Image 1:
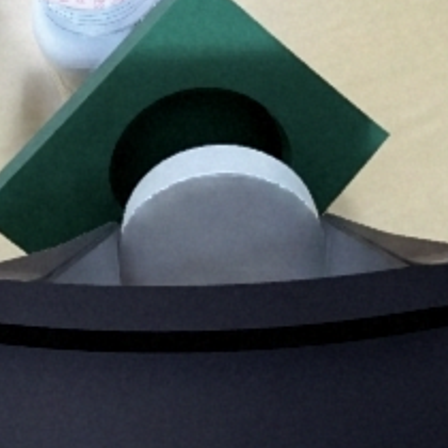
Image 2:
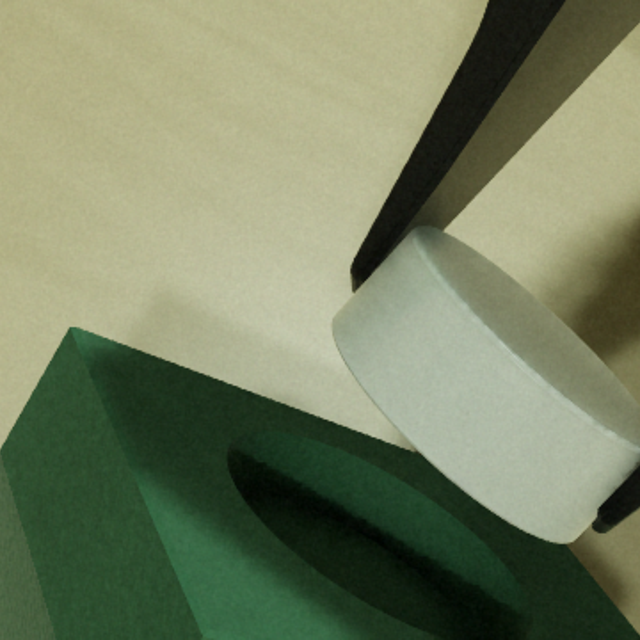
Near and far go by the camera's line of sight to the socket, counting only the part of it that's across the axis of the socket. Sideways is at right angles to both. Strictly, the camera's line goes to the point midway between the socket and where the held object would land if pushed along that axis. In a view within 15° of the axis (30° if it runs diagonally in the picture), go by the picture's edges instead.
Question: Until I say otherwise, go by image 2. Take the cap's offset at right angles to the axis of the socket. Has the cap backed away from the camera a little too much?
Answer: Yes

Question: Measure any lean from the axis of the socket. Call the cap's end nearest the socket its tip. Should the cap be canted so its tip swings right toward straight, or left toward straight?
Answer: Right

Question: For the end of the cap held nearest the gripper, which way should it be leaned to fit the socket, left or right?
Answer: left

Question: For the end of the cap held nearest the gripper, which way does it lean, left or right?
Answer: right
